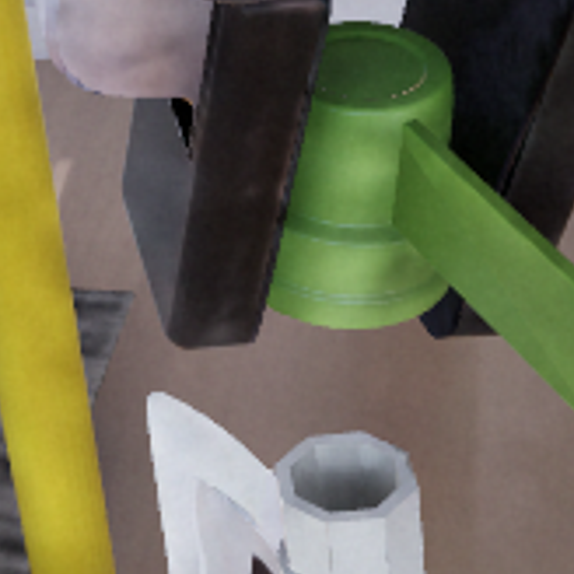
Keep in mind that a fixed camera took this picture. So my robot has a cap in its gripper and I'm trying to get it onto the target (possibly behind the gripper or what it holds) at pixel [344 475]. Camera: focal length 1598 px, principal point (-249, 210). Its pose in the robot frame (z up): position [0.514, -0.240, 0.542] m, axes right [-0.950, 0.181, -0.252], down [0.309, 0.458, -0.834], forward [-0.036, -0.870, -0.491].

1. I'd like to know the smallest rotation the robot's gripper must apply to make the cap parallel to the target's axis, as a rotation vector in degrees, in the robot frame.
[9, 5, 0]

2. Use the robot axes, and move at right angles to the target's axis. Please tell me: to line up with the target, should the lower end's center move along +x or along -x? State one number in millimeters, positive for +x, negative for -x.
1.5
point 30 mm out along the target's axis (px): (319, 201)
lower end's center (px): (338, 259)
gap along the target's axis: 23.2 mm

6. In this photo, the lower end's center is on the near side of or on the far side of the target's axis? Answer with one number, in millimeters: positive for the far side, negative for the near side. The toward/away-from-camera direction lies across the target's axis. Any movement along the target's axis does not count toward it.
1.3
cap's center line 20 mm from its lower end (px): (360, 62)

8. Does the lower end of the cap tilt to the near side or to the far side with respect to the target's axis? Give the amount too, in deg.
far side, 6°
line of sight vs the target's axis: 48°
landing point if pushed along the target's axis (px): (356, 465)

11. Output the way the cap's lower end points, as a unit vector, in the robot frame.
[0.09, -0.15, -0.98]
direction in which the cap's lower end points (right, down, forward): [0.14, 0.78, 0.61]

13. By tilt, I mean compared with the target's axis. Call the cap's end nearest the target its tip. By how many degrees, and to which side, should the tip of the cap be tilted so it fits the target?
8° to the right
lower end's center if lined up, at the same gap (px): (325, 269)

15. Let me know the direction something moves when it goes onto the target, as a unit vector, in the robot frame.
[0.00, 0.00, -1.00]
